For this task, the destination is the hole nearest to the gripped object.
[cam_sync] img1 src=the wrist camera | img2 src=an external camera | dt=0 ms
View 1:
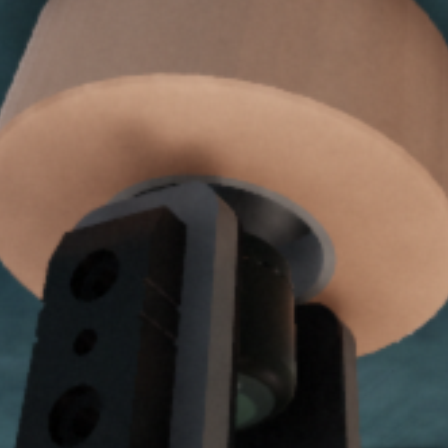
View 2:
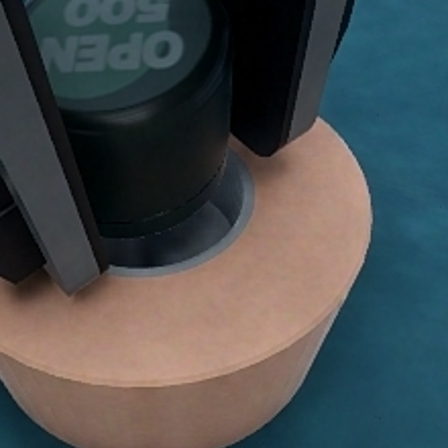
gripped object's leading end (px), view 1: (188,275)
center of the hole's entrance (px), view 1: (215,251)
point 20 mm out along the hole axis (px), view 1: (191,377)
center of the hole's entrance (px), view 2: (144,192)
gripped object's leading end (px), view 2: (130,160)
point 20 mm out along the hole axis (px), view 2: (136,54)
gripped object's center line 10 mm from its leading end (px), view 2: (120,102)
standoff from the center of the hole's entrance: 0.3 cm
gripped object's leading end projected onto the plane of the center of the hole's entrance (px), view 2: (132,179)
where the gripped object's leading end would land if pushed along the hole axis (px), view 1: (192,255)
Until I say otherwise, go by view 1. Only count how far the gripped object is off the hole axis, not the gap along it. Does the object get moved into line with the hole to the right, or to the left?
right
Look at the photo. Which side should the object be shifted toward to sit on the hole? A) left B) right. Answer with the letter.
B
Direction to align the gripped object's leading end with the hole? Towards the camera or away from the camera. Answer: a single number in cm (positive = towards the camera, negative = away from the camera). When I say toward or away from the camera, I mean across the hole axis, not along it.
0.2
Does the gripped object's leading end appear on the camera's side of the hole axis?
no
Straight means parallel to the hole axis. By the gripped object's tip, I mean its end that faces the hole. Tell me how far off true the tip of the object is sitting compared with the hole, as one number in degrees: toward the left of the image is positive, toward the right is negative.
7.9°
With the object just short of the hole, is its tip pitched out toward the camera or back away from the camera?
Out toward the camera
